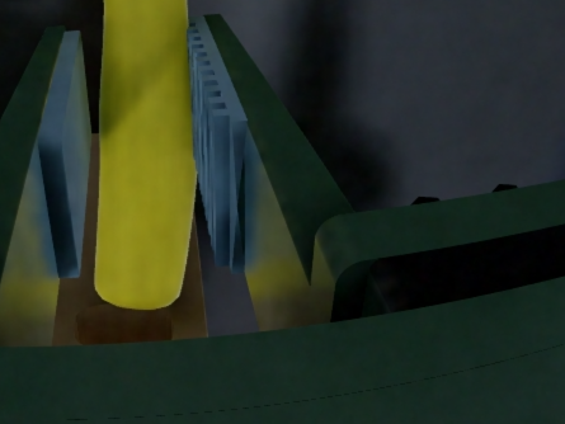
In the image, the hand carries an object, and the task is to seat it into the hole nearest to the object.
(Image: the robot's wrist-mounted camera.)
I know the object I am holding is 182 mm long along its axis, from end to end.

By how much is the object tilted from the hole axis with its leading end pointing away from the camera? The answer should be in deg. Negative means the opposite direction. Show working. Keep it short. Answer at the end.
Leading end at (141, 304)
50 mm back along its center line: (143, 102)
If it were straight, that would be at (137, 131)
The difference has a component of 33.2 px farther from the camera
At about 3.28 px/mm, that's 33.2 / 3.28 = 10.1 mm
Its back end leans asin(10.1 / 50) = 12° that way, so its leading end points closer to the camera
Answer: -12
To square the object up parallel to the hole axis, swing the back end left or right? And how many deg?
2° left
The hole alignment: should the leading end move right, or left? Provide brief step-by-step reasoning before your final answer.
Leading end at (141, 304), hole at (123, 327)
Gap along the axis ≈ 8.5 mm
Pushed straight in, it lands at (141, 325)
Its miss has a component of 18.5 px right
Scale that way ≈ 4.26 px/mm
Offset = 18.5 / 4.26 = 4.3 mm
Answer: Left
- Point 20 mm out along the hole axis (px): (120, 274)
